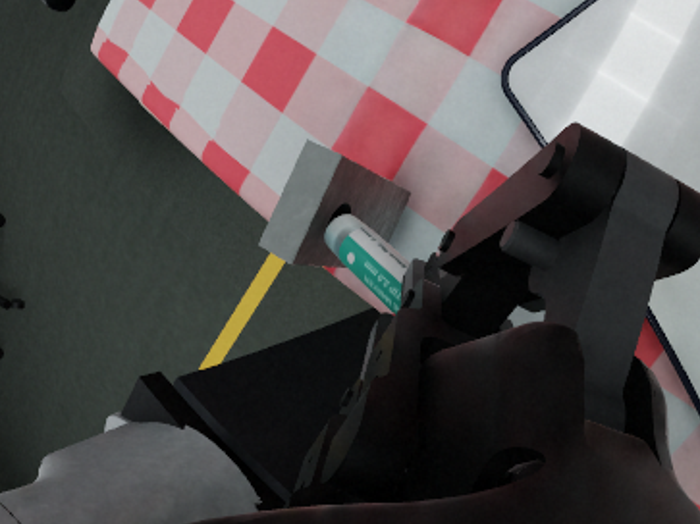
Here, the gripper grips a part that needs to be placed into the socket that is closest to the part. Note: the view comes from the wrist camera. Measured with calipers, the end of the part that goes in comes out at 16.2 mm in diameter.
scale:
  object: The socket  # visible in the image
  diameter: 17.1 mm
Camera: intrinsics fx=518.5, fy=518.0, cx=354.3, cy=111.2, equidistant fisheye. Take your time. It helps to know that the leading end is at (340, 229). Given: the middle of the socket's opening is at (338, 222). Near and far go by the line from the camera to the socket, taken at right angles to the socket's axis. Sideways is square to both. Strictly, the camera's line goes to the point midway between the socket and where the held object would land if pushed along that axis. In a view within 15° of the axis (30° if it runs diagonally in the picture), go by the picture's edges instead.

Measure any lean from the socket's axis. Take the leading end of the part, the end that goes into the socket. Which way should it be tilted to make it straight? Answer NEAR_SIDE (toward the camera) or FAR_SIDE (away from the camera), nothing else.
NEAR_SIDE
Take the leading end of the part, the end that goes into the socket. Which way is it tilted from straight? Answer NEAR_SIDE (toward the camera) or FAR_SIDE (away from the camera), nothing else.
FAR_SIDE
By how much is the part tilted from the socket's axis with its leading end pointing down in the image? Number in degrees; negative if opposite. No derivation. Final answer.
-12
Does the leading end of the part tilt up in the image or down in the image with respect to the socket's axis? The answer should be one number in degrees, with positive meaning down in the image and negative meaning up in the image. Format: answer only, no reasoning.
-12
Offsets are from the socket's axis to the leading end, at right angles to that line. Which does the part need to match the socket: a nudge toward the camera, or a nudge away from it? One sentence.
It needs a nudge away from the camera.
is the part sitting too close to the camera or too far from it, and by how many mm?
too close to the camera, 7.7 mm
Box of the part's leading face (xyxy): [322, 212, 356, 246]
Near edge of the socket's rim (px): (330, 218)
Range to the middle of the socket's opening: 21.0 cm
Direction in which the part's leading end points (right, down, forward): [-0.56, -0.35, 0.75]
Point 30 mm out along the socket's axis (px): (402, 254)
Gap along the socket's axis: 5.6 mm
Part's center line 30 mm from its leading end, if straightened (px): (407, 263)
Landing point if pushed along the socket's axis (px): (328, 223)
